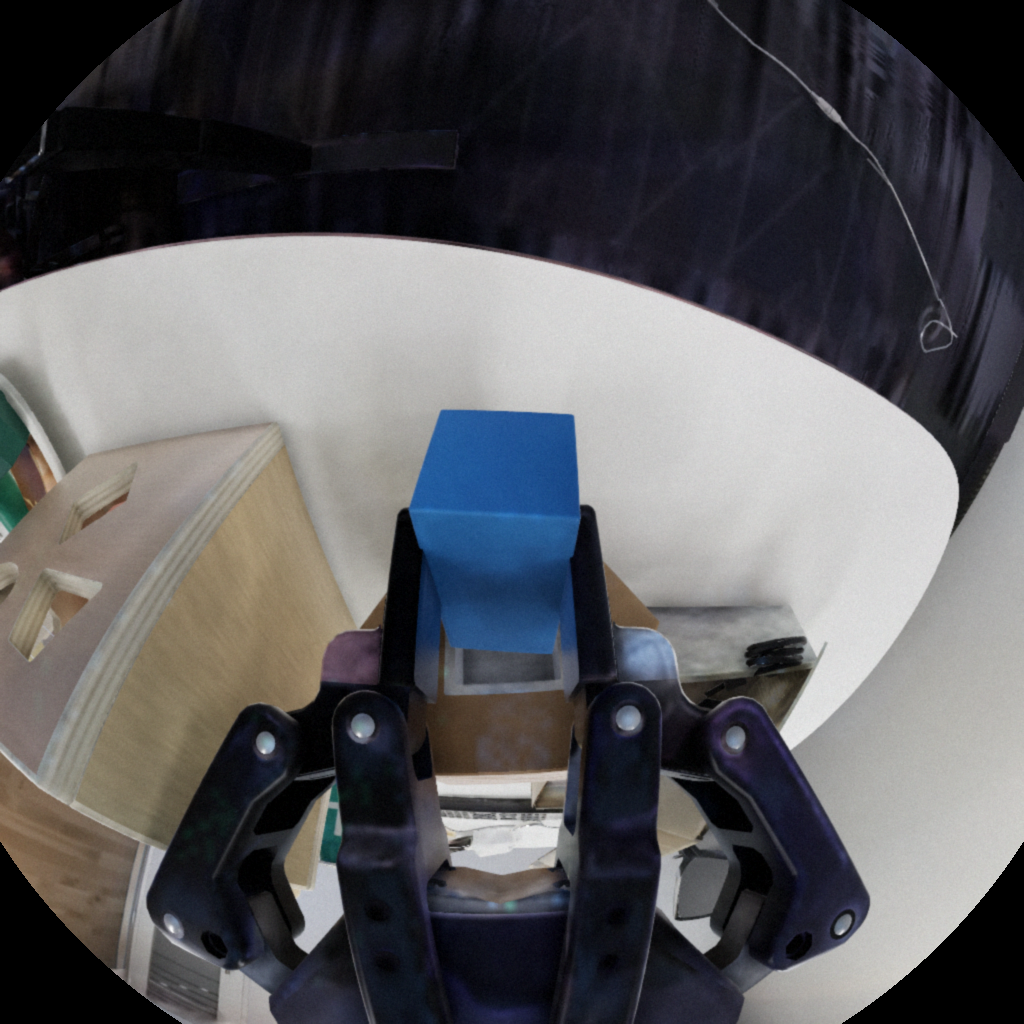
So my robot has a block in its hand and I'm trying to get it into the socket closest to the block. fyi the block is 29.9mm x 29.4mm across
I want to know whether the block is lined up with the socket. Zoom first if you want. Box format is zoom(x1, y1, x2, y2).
zoom(410, 380, 780, 750)
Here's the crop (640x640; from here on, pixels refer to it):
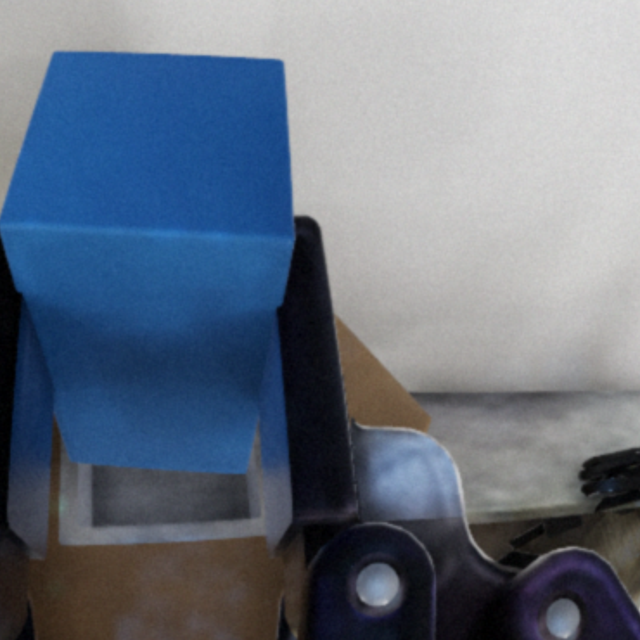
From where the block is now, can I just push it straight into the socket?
Not yet. Turn the block 7.0 degrees counterclockwise, as seen from its tail end. Shift the block 6.3 mm to the near side. Then push it straight in.
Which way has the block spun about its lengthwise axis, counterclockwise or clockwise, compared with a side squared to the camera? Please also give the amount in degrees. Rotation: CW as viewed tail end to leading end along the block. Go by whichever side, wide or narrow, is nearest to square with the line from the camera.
Clockwise, 6.1 degrees
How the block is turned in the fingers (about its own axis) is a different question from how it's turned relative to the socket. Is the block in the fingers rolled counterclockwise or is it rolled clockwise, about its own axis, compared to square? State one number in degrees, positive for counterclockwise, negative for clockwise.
-5.1
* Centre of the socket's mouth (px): x=165, y=440
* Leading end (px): x=164, y=391
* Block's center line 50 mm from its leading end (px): x=158, y=191
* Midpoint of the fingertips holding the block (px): x=150, y=254
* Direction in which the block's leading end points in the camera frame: [0.00, 0.66, 0.75]
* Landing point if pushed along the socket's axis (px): x=165, y=408
